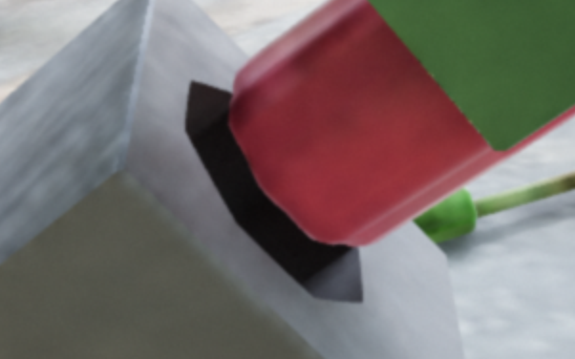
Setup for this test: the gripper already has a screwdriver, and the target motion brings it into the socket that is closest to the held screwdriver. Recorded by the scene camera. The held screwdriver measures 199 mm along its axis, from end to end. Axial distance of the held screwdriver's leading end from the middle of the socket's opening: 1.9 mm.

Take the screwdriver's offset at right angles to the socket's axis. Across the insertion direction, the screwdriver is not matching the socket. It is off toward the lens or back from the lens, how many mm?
Back from the lens, 2.0 mm.

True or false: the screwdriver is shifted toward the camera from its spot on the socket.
False

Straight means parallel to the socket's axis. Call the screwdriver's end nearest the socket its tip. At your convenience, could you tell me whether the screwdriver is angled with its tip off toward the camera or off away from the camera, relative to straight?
Away

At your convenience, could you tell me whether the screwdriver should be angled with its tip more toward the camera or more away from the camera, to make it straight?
Toward
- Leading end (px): [287, 167]
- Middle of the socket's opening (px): [276, 190]
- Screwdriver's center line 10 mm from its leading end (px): [360, 117]
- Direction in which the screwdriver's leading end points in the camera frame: [-0.69, 0.54, 0.49]
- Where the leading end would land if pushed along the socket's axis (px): [273, 177]
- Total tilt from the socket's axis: 4°
